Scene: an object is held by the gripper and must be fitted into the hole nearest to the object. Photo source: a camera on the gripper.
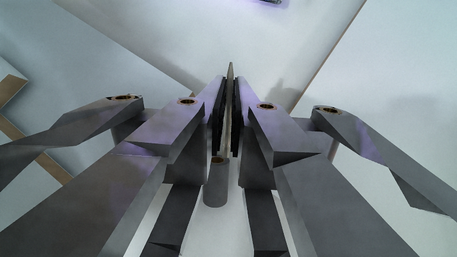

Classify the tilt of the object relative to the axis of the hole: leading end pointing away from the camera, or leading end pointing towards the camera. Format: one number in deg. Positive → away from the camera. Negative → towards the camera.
-4
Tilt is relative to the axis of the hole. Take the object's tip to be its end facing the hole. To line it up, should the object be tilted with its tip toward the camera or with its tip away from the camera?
Tilt it 4° with its tip away from the camera.
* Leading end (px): (225, 156)
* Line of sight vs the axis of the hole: 65 degrees
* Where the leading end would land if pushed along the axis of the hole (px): (225, 161)
